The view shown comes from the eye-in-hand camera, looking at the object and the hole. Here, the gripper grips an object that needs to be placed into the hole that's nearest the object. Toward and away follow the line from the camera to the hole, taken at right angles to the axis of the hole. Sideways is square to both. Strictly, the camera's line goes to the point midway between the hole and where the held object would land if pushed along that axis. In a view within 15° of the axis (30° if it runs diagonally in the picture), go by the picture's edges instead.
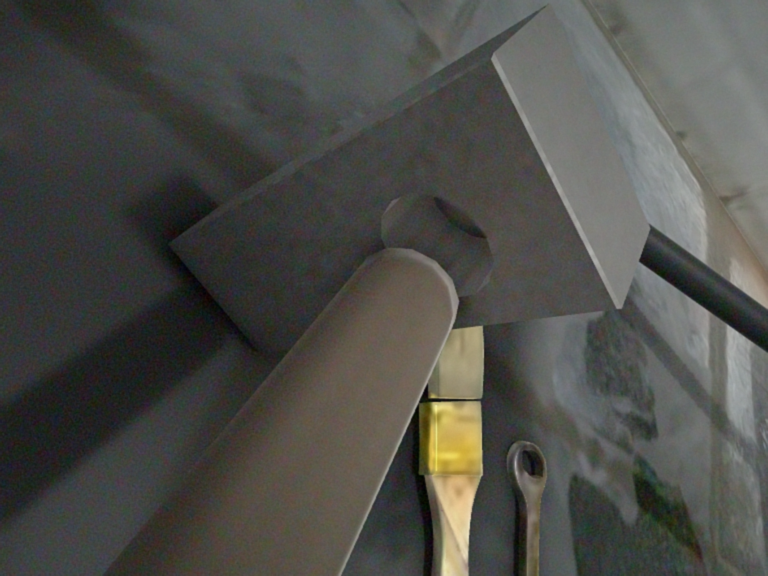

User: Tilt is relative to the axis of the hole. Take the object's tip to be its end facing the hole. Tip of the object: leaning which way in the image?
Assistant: Left
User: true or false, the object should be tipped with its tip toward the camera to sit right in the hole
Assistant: true
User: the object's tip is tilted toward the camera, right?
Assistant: no
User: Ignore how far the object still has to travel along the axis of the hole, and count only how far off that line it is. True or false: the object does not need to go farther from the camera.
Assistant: True
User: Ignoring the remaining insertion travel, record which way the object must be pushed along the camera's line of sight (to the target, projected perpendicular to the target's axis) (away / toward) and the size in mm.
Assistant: Toward, 15.1 mm
